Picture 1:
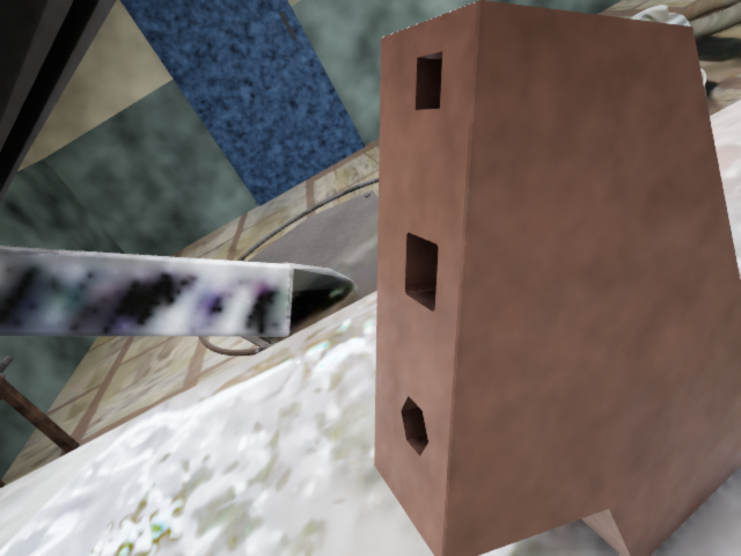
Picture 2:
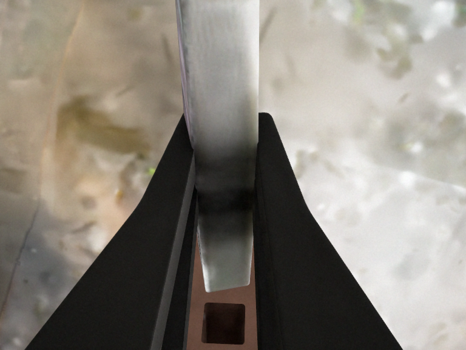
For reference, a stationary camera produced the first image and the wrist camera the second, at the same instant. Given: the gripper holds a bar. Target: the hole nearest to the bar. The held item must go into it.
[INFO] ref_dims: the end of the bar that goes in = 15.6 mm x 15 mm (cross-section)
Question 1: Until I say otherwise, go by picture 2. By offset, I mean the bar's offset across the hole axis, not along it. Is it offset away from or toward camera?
Away
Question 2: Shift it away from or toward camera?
Toward
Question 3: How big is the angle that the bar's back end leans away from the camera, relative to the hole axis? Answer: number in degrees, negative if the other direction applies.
-8.5
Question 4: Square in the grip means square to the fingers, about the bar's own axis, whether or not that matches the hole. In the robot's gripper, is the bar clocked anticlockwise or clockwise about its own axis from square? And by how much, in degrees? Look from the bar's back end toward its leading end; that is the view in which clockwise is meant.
11.9° anticlockwise
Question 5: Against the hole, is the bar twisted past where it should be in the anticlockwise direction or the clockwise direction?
anticlockwise
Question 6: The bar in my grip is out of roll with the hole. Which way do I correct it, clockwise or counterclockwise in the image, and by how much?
Clockwise, by 13.2°.
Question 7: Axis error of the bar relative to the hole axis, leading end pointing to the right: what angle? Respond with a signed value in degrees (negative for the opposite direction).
0.8
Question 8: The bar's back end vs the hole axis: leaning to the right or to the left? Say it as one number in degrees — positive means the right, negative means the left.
-0.8
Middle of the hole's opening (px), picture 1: (420, 270)
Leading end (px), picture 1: (283, 298)
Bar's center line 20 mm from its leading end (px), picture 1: (188, 295)
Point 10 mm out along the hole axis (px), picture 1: (383, 274)
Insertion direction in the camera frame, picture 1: [0.92, -0.10, 0.37]
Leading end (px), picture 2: (224, 268)
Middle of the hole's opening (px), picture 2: (223, 323)
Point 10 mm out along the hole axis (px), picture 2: (223, 310)
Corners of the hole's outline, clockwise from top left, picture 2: (204, 302), (245, 304), (244, 344), (200, 343)
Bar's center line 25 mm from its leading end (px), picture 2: (222, 236)
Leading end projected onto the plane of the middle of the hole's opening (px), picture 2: (224, 315)
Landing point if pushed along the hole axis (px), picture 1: (419, 282)
